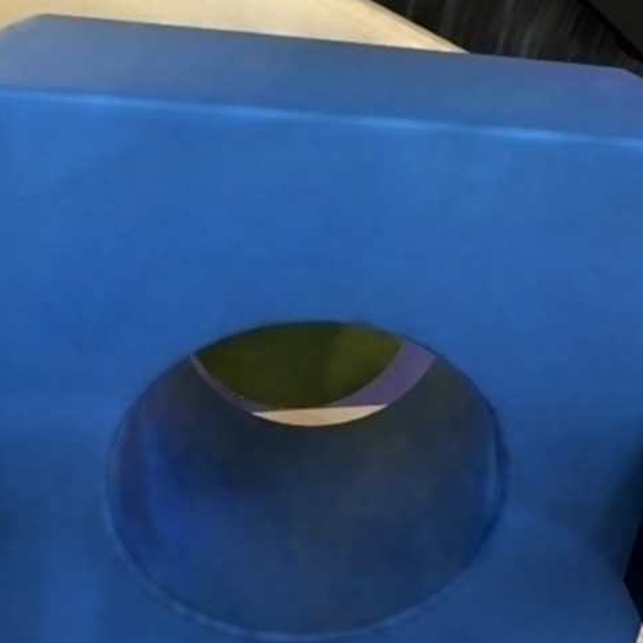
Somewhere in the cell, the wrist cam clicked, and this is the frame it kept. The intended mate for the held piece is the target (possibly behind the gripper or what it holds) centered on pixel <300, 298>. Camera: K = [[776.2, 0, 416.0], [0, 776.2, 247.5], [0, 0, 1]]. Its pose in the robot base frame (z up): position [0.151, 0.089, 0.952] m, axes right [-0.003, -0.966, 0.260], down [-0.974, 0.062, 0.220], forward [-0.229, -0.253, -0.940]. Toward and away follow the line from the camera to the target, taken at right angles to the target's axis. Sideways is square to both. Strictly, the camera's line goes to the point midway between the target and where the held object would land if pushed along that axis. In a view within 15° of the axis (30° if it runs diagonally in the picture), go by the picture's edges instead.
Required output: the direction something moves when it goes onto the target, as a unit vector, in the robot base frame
[0.00, 0.00, -1.00]
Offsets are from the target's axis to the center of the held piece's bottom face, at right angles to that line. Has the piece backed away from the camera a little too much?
No
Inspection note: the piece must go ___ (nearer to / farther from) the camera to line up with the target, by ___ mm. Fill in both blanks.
Farther from, 1.5 mm
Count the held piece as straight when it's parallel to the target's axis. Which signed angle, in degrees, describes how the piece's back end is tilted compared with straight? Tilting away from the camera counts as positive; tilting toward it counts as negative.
+6.2°
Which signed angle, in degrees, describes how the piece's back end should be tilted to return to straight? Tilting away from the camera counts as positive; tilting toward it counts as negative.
-6.2°
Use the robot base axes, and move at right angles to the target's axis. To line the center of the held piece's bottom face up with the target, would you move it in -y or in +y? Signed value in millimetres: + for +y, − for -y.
0.9
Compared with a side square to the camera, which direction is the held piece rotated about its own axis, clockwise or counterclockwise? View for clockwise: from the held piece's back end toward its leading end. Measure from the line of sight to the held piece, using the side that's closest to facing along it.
clockwise
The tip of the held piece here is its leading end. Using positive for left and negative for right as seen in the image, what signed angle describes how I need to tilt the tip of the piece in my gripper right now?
11.7°
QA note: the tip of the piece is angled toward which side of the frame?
Right
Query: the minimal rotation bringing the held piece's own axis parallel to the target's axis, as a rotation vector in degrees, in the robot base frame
[9, 10, 0]
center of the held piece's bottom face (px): [318, 313]
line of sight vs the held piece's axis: 27.7 degrees
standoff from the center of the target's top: 14.3 mm
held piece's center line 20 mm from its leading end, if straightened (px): [342, 364]
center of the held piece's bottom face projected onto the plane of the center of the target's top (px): [305, 286]
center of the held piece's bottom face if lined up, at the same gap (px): [312, 327]
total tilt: 13.2 degrees
